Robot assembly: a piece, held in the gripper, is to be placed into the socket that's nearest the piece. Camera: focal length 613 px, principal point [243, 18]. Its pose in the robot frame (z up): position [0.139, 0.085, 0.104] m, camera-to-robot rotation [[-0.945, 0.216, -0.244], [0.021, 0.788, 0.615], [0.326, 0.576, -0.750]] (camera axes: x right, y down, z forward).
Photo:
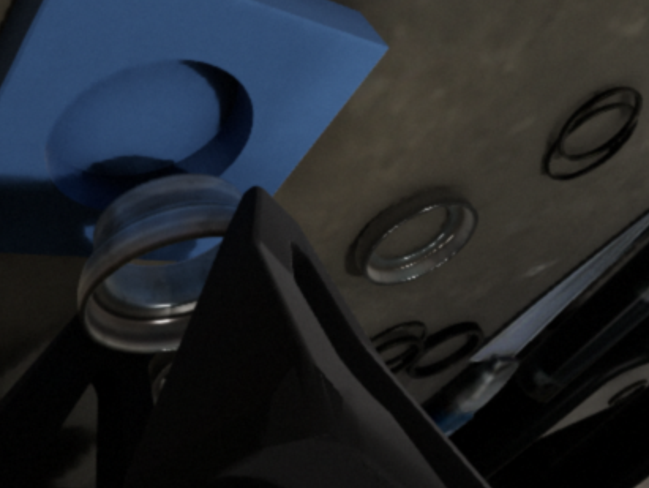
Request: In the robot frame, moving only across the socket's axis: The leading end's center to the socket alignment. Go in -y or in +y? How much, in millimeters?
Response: 17.6 mm -y
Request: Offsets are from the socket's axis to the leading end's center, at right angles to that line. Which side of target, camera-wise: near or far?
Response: Far.
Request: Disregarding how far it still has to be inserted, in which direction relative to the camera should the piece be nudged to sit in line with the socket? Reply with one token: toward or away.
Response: toward
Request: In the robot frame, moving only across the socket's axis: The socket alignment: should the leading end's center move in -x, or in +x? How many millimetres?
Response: 0.0 mm
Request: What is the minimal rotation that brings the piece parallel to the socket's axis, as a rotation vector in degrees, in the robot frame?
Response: [0, -4, 0]
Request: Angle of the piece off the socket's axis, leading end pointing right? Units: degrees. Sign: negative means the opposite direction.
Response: 4
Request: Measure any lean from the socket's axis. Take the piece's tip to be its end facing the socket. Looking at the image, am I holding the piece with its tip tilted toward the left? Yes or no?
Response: No
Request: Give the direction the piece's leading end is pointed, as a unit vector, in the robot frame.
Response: [-0.07, 0.00, -1.00]
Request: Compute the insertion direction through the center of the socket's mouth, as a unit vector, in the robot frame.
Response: [0.00, 0.00, -1.00]
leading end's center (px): [171, 223]
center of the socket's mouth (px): [154, 141]
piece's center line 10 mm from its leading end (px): [180, 264]
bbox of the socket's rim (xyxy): [44, 59, 253, 211]
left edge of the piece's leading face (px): [95, 246]
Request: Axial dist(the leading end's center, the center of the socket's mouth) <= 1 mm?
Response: no
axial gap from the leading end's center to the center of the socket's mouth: 8.7 mm
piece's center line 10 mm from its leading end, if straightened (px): [183, 263]
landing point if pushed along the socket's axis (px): [162, 192]
